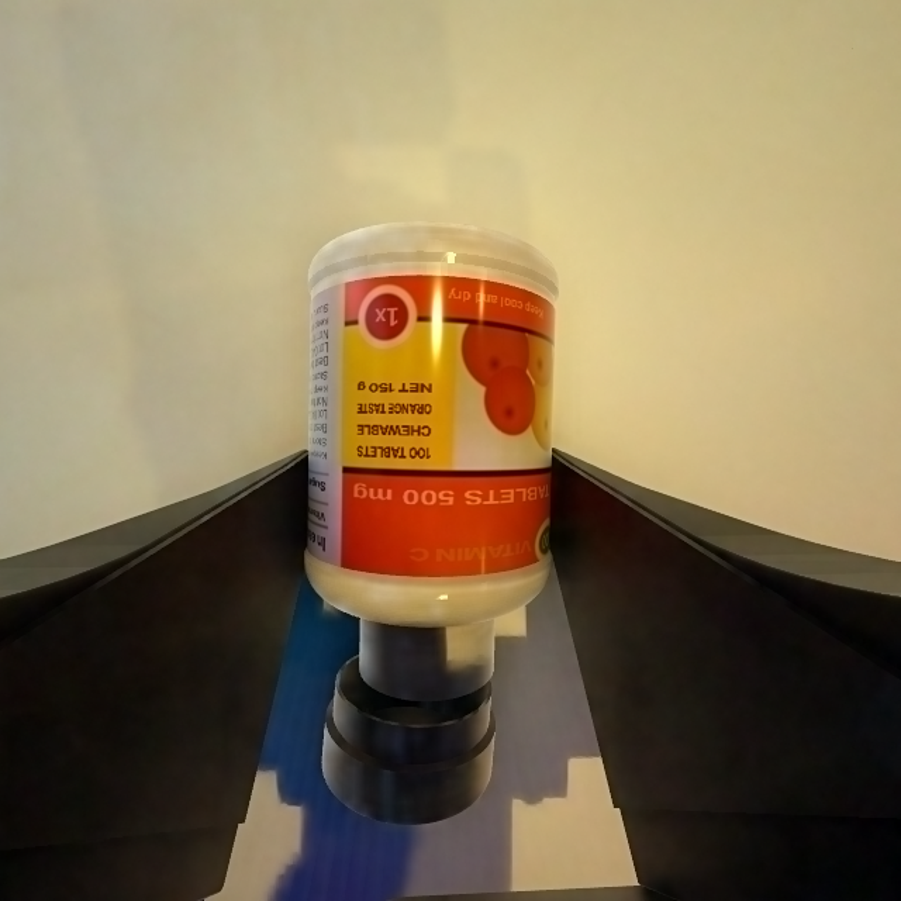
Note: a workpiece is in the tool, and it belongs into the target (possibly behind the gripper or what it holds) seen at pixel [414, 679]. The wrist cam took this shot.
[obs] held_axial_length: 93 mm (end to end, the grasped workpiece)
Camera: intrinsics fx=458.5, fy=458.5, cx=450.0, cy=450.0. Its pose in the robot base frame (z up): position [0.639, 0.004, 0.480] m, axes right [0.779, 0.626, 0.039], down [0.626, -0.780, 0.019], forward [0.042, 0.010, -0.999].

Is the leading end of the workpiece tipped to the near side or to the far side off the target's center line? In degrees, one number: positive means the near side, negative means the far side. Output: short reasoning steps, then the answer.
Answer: If it were straight, the workpiece would be seen about 64° from end-on
It's seen about 64° from end-on
Its back end leans 64 - 64 = 0°
So: 0

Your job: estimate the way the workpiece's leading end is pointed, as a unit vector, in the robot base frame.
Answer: [0.61, -0.79, -0.01]

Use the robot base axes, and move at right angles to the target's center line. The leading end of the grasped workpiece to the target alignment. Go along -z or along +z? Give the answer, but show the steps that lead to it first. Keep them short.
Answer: Move right ≈ -2.6 mm, along [0.83, 0.55, 0.02]
Move to the far side ≈ -2.1 mm, along [0.02, 0.01, -1.00]
z: -2.6 × 0.02 + -2.1 × -1.0 = 2.0 mm
So: +z

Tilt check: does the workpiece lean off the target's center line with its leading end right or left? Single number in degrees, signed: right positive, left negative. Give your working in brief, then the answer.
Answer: Leading end at [427, 663]
50 mm back along its center line: [431, 455]
If it were straight, that would be at [445, 456]
The difference has a component of 14.0 px left
At about 4.21 px/mm, that's 14.0 / 4.21 = 3.3 mm
Its back end leans asin(3.3 / 50) = 4° that way, so its leading end points right
So: 4

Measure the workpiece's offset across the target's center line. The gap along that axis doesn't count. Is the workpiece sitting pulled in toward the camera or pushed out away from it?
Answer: Pushed out away from the camera, 2.1 mm.

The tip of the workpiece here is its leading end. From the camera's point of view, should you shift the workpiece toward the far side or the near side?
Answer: The near side

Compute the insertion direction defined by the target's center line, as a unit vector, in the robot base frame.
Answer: [0.55, -0.83, 0.00]

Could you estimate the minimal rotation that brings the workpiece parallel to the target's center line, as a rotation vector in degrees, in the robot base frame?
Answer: [0, 0, -4]
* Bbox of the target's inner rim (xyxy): [339, 645, 488, 724]
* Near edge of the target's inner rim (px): [409, 724]
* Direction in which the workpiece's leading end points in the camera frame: [-0.02, 1.00, 0.03]
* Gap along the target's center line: 2.9 mm
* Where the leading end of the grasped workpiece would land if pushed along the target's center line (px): [426, 675]
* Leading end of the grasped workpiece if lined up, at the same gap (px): [416, 666]
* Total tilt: 4°
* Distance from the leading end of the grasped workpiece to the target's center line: 3.3 mm
